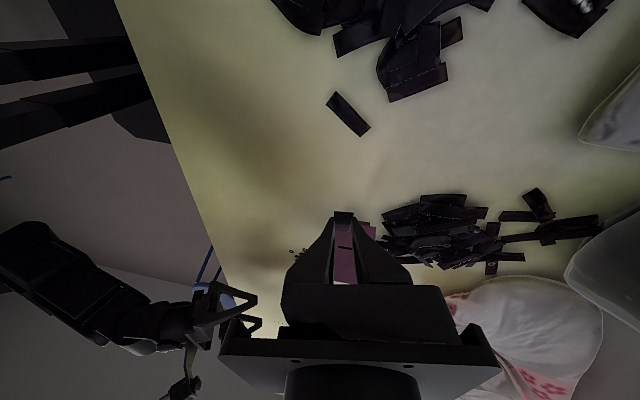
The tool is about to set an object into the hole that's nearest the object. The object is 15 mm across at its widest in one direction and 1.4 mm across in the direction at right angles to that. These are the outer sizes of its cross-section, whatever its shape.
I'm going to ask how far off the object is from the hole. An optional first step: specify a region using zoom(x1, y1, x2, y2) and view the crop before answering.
zoom(290, 180, 390, 280)
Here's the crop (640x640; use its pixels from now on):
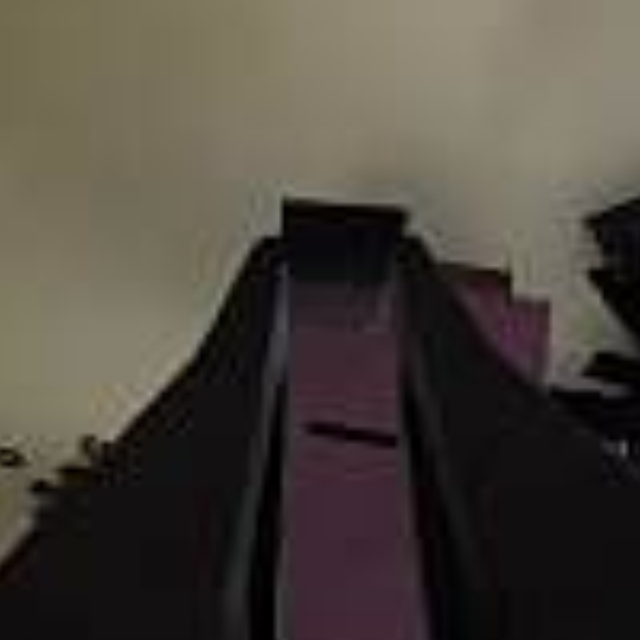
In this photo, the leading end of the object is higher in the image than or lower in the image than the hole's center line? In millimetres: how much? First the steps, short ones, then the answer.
Leading end at [322, 327], hole at [355, 435]
Gap along the axis ≈ 23.8 mm
Pushed straight in, it lands at [317, 357]
Its miss has a component of 78.2 px toward the top of the picture
Scale that way ≈ 5.86 px/mm
Offset = 78.2 / 5.86 = 13.3 mm
Answer: higher, 13.3 mm
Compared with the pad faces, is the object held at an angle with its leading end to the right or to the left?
left
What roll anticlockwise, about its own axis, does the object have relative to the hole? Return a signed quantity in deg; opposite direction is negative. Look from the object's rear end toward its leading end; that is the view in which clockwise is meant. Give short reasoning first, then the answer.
Across its leading end, its midline runs from [274, 323] to [370, 331]
Matched to the hole, that would run from [275, 320] to [370, 334]
So it's rolled about 4° anticlockwise
Answer: 4
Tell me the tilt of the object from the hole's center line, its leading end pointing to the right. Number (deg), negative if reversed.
0
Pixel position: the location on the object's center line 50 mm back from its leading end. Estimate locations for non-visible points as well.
[341, 229]
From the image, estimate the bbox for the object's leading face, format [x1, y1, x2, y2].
[274, 319, 370, 335]
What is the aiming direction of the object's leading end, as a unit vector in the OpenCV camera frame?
[0.05, 0.38, 0.92]
